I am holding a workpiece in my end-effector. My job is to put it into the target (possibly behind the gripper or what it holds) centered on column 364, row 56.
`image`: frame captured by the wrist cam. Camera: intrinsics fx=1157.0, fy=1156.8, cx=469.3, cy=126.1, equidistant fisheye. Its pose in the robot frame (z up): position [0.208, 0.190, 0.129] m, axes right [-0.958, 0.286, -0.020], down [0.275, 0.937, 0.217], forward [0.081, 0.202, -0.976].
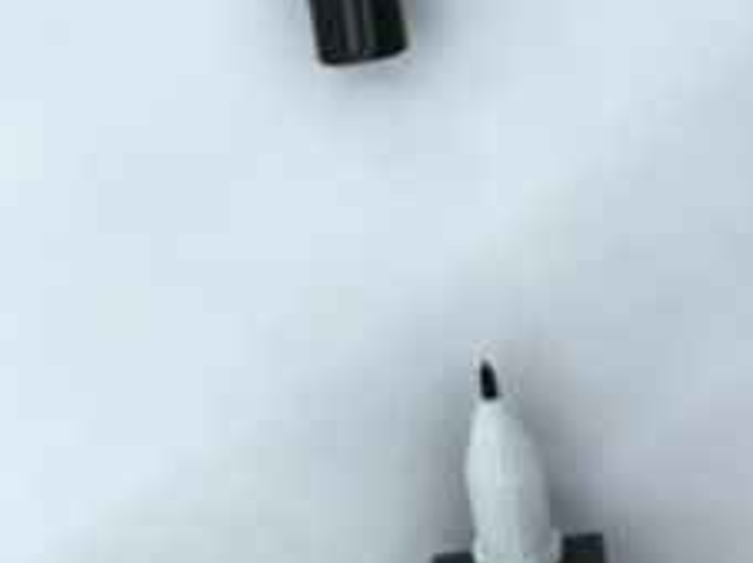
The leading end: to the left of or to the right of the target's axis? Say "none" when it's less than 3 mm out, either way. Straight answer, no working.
right

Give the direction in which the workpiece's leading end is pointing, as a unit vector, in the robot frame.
[-0.13, -0.99, 0.07]

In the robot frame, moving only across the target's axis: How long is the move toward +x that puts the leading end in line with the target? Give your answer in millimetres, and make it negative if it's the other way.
8.0

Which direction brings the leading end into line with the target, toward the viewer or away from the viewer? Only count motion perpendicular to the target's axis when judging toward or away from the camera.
away

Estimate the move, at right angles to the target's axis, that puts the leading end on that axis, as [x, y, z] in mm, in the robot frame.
[8.0, -1.1, -6.7]

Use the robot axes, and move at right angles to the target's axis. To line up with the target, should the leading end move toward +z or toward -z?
-z

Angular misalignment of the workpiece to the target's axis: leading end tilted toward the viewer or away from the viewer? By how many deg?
toward, 4°
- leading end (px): (483, 357)
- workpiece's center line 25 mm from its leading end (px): (515, 537)
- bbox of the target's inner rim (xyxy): [325, 48, 403, 65]
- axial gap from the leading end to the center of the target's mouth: 33.8 mm
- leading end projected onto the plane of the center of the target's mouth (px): (434, 55)
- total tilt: 4°
